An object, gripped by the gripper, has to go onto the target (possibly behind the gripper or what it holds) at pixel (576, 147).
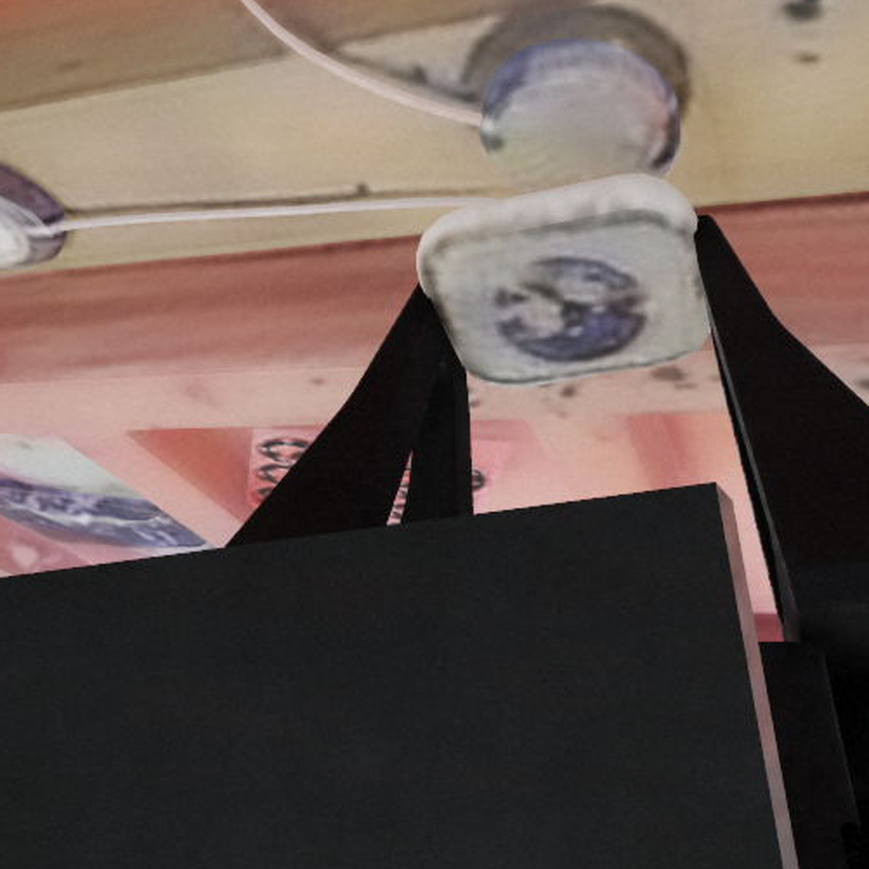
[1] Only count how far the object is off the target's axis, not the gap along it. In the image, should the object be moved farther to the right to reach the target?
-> No

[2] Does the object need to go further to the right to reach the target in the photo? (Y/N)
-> N

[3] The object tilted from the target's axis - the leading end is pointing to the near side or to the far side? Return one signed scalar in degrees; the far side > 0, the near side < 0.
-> 10.4

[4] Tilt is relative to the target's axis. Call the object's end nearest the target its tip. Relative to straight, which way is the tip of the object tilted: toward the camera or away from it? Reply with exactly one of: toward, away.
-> away

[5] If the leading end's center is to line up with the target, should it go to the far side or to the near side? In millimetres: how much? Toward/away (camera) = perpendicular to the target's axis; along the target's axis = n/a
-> near side, 9.0 mm

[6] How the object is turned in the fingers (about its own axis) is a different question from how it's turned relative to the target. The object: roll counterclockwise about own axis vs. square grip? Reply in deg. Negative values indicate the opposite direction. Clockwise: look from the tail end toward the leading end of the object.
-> 1.6

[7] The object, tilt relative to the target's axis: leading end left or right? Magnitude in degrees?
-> left, 5.1 deg

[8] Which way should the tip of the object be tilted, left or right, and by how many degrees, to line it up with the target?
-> Right, 5.1 degrees
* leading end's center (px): (568, 265)
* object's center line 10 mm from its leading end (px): (569, 307)
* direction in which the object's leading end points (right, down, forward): [0.02, -0.68, 0.74]
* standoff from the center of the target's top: 18.9 mm
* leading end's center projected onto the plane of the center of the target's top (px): (576, 181)
